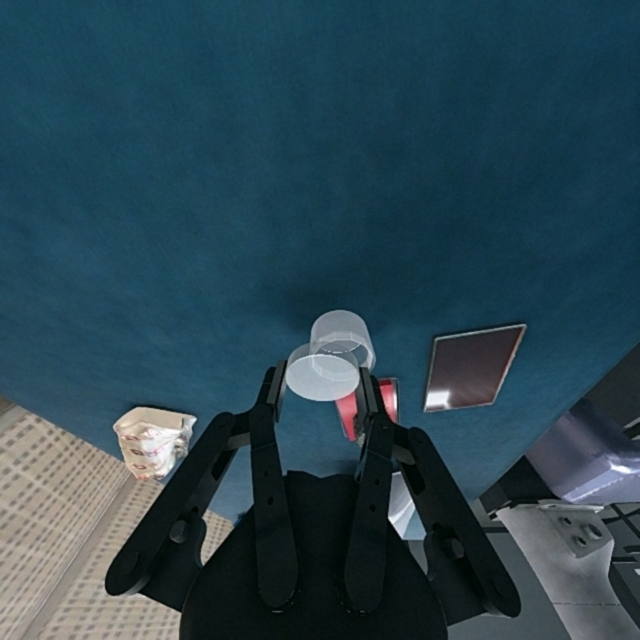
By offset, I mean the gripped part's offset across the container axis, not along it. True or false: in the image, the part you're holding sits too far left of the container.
True

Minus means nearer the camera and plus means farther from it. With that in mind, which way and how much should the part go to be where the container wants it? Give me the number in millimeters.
-2 mm

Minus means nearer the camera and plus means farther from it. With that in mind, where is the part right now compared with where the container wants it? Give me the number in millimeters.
+2 mm

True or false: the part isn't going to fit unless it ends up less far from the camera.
True
